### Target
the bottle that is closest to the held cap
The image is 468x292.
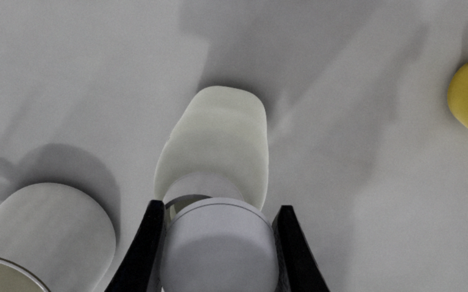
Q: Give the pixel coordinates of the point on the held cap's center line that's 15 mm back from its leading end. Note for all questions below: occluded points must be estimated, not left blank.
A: [219, 273]
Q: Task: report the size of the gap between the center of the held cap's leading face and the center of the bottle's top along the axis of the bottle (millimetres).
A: 4.5 mm
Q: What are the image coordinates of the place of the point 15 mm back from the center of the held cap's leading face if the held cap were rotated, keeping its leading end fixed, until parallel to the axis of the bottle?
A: [215, 269]
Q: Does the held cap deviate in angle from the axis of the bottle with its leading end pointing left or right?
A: left
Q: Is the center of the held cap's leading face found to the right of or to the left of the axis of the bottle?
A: right
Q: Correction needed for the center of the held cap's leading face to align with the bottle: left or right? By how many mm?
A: left, 8.5 mm
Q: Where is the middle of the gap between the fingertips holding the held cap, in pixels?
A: [221, 219]
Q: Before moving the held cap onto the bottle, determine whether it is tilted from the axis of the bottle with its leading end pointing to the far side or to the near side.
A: near side
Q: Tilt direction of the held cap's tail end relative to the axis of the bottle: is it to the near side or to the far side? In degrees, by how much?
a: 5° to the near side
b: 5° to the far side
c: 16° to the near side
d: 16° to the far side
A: b
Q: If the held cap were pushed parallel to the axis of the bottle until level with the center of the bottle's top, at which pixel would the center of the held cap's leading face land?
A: [221, 236]
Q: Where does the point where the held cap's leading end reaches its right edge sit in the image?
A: [272, 250]
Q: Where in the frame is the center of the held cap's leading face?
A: [220, 243]
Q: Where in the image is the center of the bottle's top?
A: [197, 234]
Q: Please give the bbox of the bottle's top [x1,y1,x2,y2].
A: [153, 194, 242, 272]
